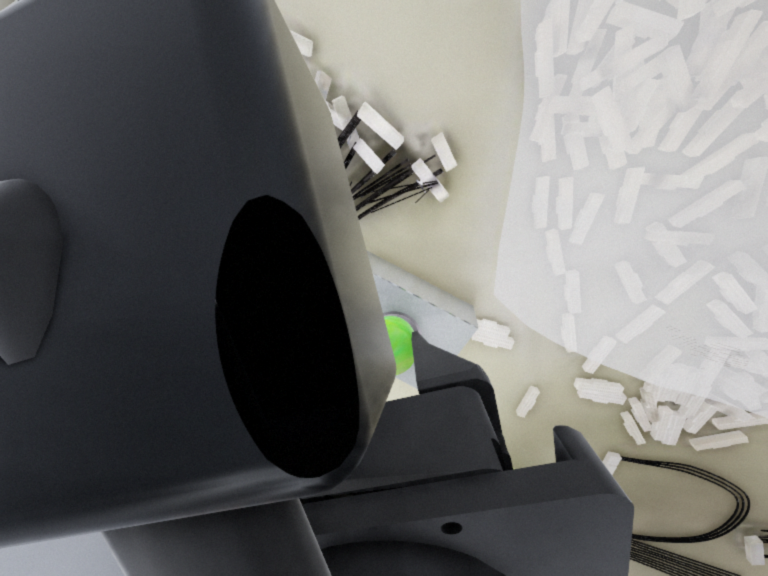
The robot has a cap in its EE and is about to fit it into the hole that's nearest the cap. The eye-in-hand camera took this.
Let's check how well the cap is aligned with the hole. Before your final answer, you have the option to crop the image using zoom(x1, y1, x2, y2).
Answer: zoom(350, 270, 450, 370)
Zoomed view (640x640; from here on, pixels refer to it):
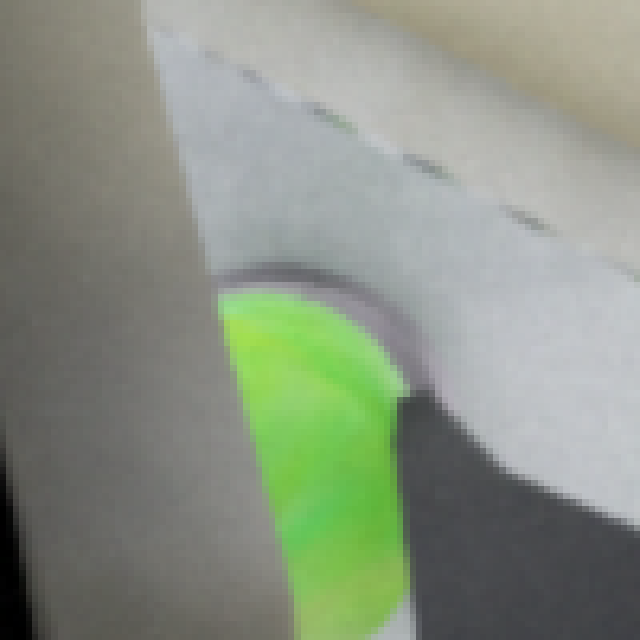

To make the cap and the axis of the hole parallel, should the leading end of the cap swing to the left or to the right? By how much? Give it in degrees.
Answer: right, 5.1 deg

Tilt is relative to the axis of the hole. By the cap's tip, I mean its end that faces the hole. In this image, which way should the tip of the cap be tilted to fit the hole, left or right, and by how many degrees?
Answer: Right, 5.1 degrees

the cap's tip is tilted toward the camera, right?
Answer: no

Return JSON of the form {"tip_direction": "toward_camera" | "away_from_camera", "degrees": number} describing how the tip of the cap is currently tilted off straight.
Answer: {"tip_direction": "away_from_camera", "degrees": 10.0}

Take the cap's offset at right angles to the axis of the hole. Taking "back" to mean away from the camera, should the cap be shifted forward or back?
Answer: back

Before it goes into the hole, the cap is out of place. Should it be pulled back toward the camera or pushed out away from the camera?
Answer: Pushed out
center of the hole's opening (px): (292, 410)
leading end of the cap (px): (261, 436)
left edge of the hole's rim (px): (154, 365)
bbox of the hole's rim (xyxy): [151, 280, 438, 532]
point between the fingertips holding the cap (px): (265, 491)
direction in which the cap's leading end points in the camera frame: [0.07, -0.24, 0.97]
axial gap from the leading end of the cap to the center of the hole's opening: 17.0 mm
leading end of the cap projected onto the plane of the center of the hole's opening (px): (290, 347)
